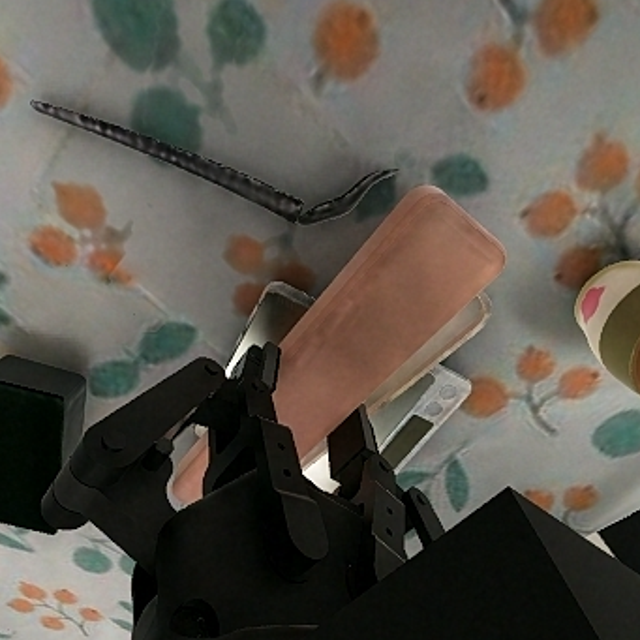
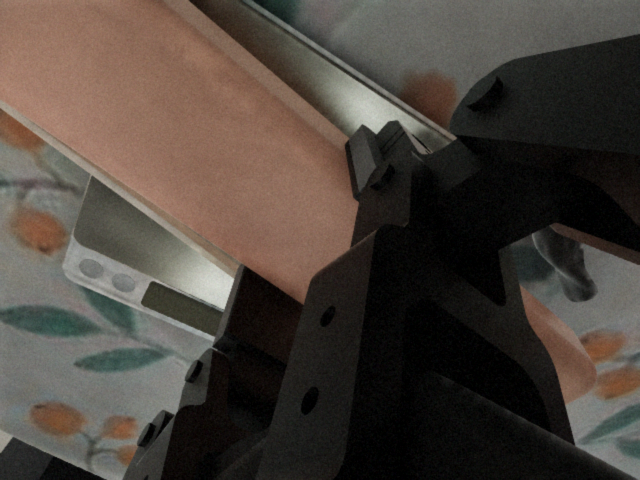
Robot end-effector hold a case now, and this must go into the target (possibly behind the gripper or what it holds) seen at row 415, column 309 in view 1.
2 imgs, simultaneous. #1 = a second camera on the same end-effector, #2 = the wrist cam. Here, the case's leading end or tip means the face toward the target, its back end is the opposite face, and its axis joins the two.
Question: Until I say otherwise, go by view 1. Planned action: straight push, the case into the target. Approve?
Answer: Not yet. Turn the case 5° clockwise, as seen from its back end. Shift the case 0.9 mm right and 25.8 mm away from the camera. Then push it straight in.
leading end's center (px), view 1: x=308, y=378
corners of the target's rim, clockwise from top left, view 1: x=169, y=491, x=428, y=246, x=494, y=312, x=229, y=527
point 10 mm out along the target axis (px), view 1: x=308, y=427
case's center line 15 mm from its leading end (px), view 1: x=307, y=396
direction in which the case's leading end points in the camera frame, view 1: [0.06, -0.47, 0.88]
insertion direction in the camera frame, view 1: [0.04, -0.44, 0.90]
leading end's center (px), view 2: x=330, y=218
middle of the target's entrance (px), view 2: x=249, y=209
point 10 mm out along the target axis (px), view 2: x=243, y=224
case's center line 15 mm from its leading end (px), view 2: x=328, y=241
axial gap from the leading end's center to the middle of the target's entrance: 4.4 mm
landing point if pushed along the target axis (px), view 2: x=330, y=211
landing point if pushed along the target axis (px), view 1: x=308, y=373
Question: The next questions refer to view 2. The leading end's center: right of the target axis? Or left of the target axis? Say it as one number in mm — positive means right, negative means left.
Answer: 25.2
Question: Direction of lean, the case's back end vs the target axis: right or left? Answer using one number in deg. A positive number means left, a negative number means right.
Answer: 2
